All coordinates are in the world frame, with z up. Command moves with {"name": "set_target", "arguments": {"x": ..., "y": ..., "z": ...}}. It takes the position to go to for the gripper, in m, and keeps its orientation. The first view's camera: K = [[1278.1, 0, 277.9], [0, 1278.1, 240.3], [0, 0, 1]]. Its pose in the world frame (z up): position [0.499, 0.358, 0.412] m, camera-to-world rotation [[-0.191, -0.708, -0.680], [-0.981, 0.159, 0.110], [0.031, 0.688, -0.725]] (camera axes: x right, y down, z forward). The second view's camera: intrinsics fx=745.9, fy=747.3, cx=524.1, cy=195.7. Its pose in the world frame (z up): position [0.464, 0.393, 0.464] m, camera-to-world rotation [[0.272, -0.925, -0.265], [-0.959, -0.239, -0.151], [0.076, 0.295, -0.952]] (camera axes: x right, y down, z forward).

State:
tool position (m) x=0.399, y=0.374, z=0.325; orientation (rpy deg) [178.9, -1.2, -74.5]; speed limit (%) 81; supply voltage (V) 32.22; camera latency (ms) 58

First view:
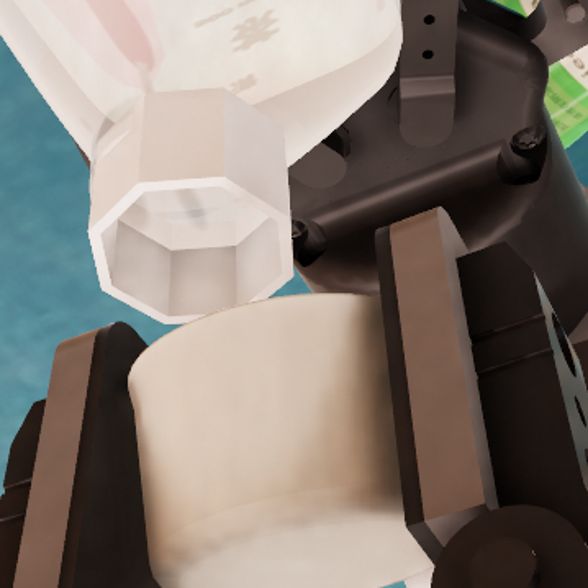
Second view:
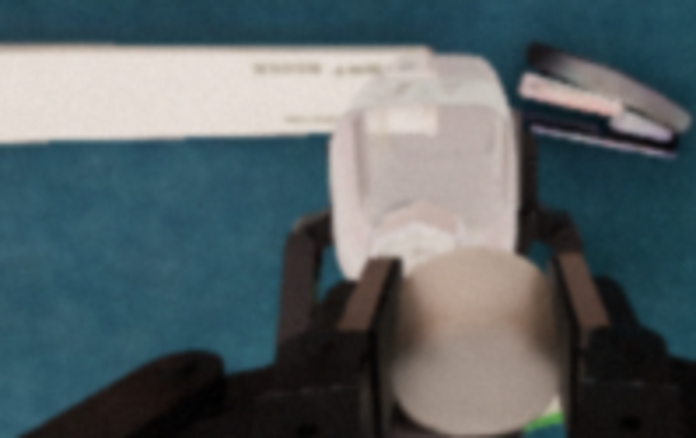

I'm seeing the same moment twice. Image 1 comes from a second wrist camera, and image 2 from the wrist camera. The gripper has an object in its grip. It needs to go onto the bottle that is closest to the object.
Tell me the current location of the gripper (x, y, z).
x=0.399, y=0.374, z=0.325
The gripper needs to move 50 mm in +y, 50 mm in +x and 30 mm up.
{"name": "set_target", "arguments": {"x": 0.449, "y": 0.424, "z": 0.355}}
